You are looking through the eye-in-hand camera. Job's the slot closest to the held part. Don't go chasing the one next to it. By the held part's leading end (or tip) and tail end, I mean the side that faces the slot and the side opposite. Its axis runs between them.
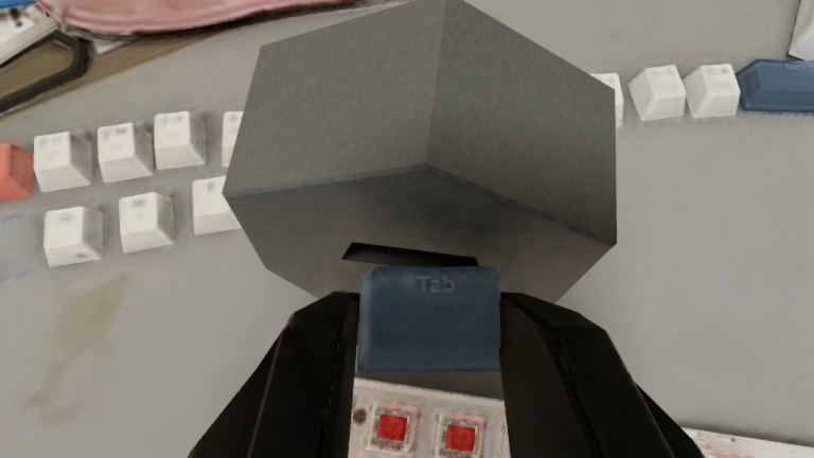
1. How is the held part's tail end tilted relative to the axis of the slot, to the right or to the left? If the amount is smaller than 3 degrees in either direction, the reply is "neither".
Right
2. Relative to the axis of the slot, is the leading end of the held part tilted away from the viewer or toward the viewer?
Toward
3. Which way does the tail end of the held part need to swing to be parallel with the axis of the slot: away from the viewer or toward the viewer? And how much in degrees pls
4 degrees toward
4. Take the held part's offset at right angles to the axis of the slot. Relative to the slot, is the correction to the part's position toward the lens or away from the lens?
Away from the lens
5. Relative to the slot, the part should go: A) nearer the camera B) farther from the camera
B
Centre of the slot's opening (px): (412,259)
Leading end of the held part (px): (433,268)
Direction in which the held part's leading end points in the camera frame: [-0.01, -0.95, 0.32]
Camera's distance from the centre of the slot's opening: 12.1 cm
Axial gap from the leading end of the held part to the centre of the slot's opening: 4.4 mm
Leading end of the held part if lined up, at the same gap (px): (410,280)
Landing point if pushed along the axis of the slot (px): (435,246)
